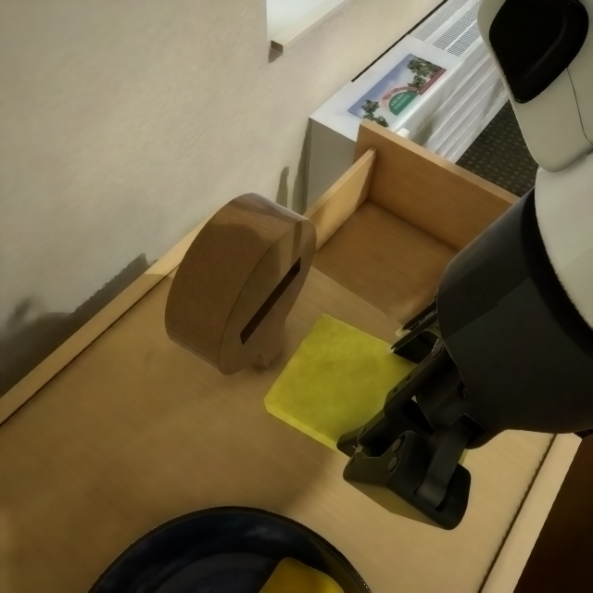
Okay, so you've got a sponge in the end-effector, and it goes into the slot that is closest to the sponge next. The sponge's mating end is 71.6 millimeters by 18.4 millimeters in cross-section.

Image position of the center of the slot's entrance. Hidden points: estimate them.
[272, 299]

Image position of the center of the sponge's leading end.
[294, 359]

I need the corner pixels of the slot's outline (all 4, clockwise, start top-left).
[301, 255], [300, 270], [242, 346], [239, 333]

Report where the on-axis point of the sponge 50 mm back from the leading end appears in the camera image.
[365, 396]

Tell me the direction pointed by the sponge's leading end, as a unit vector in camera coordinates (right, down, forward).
[-0.85, -0.39, 0.35]

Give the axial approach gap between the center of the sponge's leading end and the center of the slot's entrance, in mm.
35 mm

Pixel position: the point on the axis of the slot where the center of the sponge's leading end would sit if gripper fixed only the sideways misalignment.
[317, 325]

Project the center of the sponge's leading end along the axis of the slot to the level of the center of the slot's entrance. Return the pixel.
[249, 332]

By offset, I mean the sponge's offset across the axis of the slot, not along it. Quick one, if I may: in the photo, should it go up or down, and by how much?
Up, 27 mm

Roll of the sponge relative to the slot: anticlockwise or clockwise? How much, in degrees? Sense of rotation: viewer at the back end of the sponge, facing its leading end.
Clockwise, 1°

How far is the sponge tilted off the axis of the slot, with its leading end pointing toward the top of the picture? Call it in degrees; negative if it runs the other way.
-4

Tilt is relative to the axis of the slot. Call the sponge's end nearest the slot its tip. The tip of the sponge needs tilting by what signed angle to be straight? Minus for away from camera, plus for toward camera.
+6°

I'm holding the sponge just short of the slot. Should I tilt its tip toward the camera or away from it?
Toward the camera.

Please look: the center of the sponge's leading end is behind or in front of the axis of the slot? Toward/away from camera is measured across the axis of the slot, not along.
In front
